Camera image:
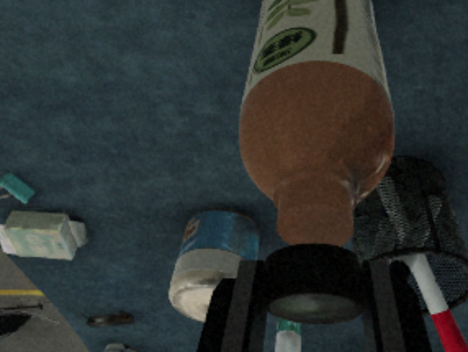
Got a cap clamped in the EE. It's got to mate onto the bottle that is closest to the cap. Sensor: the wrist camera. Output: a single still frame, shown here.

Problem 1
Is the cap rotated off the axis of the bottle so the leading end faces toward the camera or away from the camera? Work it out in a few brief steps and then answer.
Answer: If it were straight, the cap would be seen about 57° from end-on
It's seen about 66° from end-on
Its rear end leans 66 - 57 = 9° away from the camera, so its leading end points toward the camera
Answer: Toward
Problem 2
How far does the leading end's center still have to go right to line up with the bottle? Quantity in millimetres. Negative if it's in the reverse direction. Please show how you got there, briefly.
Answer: Leading end at (313, 262), bottle at (315, 229)
Gap along the axis ≈ 14.6 mm
Pushed straight on, it lands at (313, 224)
Its miss has a component of 1.7 px left
Scale that way ≈ 2.99 px/mm
Offset = 1.7 / 2.99 = 0.6 mm
Answer: 0.6
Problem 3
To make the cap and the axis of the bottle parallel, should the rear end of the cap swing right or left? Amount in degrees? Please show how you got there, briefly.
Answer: Leading end at (313, 262)
10 mm back along its center line: (312, 294)
If it were straight, that would be at (313, 292)
The difference has a component of 0.2 px left
At about 3.42 px/mm, that's 0.2 / 3.42 = 0.1 mm
Its rear end leans asin(0.1 / 10) = 1° that way, so its leading end points right
Answer: 1 degree right
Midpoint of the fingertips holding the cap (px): (313, 298)
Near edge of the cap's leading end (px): (313, 239)
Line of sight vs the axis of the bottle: 53 degrees
